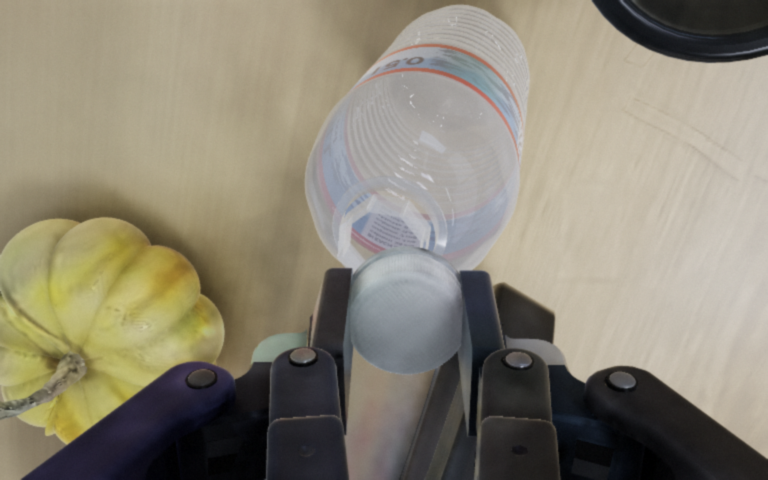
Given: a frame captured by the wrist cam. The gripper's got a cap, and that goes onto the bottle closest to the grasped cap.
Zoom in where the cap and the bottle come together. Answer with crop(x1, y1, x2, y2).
crop(290, 160, 570, 440)
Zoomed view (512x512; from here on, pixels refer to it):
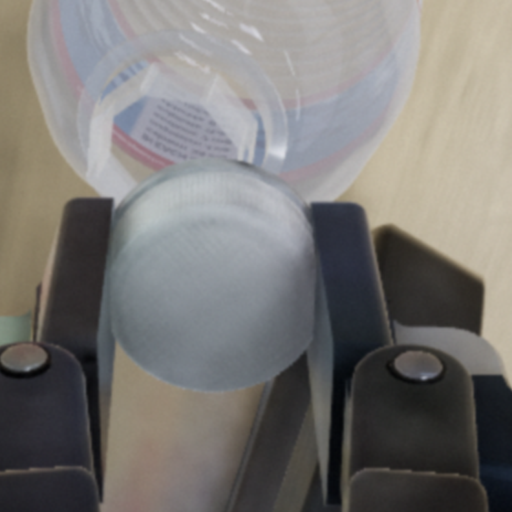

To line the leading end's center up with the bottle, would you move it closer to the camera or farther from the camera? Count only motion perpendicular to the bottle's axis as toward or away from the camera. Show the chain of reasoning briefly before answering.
Leading end at (212, 255), bottle at (166, 163)
Gap along the axis ≈ 10.2 mm
Pushed straight on, it lands at (224, 219)
Its miss has a component of 30.8 px farther from the camera
Scale that way ≈ 6.37 px/mm
Offset = 30.8 / 6.37 = 4.8 mm
So: closer

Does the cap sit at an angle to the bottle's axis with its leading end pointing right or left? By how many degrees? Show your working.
Leading end at (212, 255)
10 mm back along its center line: (213, 294)
If it were straight, that would be at (199, 294)
The difference has a component of 13.4 px right
At about 7.95 px/mm, that's 13.4 / 7.95 = 1.7 mm
Its rear end leans asin(1.7 / 10) = 10° that way, so its leading end points left
So: 10° left

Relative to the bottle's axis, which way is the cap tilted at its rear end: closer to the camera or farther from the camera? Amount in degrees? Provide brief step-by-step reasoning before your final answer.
Leading end at (212, 255)
10 mm back along its center line: (213, 294)
If it were straight, that would be at (199, 294)
The difference has a component of 4.3 px closer to the camera
At about 6.73 px/mm, that's 4.3 / 6.73 = 0.6 mm
Its rear end leans asin(0.6 / 10) = 3° that way, so its leading end points farther from the camera
So: 3° closer
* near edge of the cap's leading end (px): (249, 161)
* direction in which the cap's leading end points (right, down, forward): [0.01, -0.42, 0.91]
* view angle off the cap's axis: 29°
